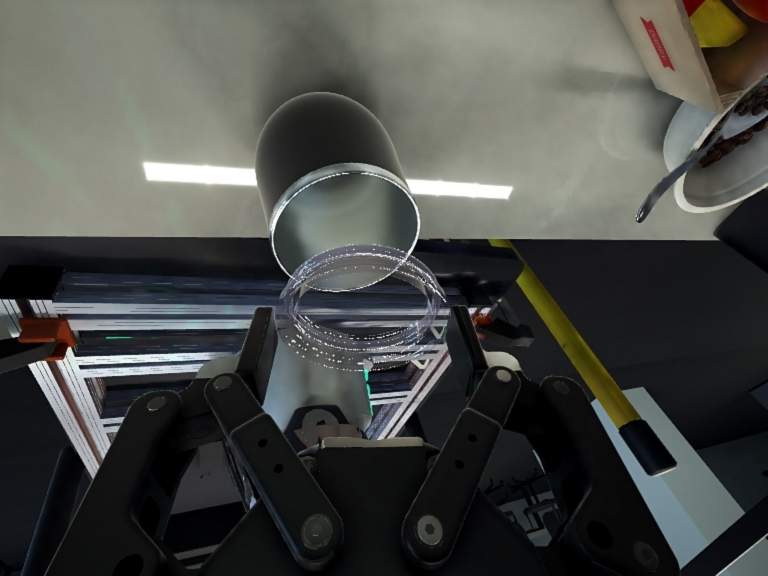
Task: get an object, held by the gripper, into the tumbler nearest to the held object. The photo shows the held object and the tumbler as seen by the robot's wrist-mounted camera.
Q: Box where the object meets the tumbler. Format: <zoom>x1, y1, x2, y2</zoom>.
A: <zoom>150, 110, 450, 410</zoom>
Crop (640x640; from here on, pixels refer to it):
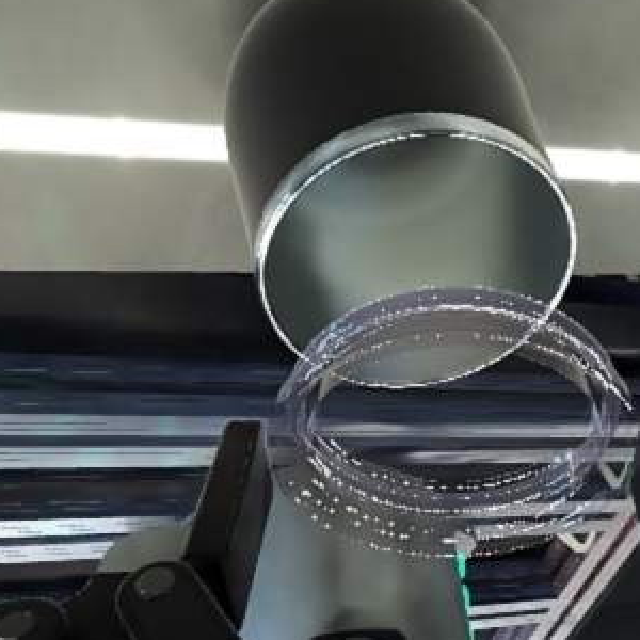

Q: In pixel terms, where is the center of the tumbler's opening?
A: (424, 277)

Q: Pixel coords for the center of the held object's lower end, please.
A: (455, 401)

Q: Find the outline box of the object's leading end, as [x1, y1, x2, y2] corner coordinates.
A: [297, 284, 609, 489]

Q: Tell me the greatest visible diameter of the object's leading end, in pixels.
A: 313

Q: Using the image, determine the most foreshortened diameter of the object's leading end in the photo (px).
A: 205

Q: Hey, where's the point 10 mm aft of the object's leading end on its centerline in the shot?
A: (455, 437)

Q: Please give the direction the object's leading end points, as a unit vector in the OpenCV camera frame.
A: [-0.05, -0.74, 0.67]

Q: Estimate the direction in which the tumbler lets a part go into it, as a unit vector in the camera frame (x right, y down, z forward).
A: [-0.26, -0.71, 0.65]

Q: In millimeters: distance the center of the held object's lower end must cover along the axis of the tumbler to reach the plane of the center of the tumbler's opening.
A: 33.6 mm

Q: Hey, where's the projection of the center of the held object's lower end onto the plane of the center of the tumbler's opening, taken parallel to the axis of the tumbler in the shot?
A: (426, 304)

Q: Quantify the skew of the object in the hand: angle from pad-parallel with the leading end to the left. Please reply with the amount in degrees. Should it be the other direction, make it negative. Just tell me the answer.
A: 0

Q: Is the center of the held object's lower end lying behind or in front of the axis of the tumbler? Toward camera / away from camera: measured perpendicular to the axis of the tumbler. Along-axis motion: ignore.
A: Behind

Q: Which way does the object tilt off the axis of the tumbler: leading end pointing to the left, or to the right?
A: Right

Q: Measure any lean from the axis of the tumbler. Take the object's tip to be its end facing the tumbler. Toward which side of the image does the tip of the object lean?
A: Right

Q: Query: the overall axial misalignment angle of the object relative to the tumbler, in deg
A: 12
